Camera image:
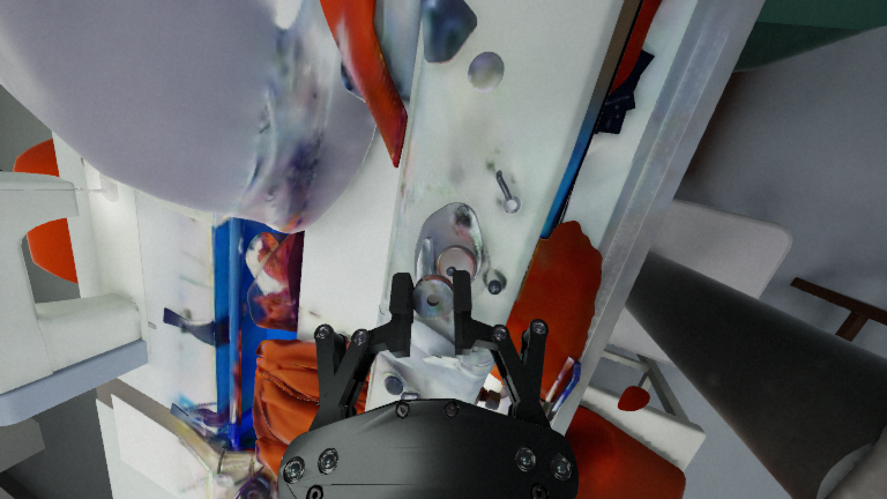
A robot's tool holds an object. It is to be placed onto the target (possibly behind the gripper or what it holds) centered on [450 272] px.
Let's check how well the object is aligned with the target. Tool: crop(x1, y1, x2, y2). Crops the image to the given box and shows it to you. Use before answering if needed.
crop(350, 220, 470, 340)
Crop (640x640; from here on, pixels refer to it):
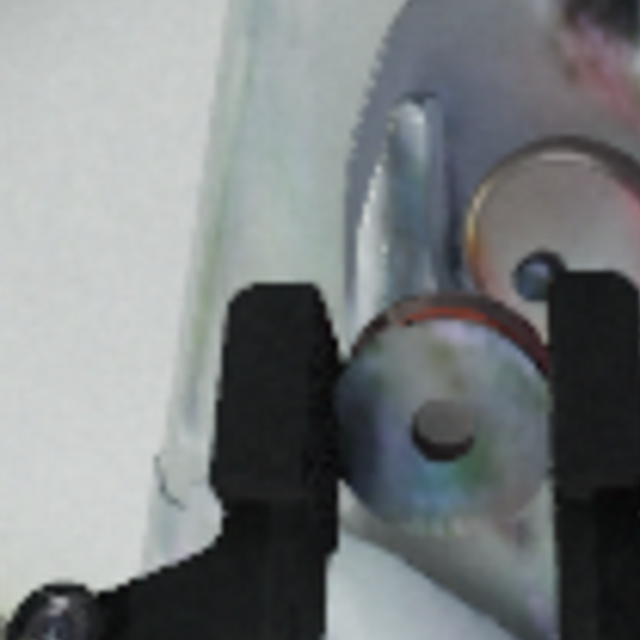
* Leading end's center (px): [450, 395]
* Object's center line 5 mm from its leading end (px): [446, 416]
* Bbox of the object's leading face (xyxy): [341, 289, 560, 497]
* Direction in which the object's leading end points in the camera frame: [0.03, -0.22, 0.97]
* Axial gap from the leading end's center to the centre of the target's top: 30 mm
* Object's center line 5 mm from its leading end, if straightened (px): [433, 415]
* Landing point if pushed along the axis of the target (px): [532, 300]

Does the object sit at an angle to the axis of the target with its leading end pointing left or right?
Left
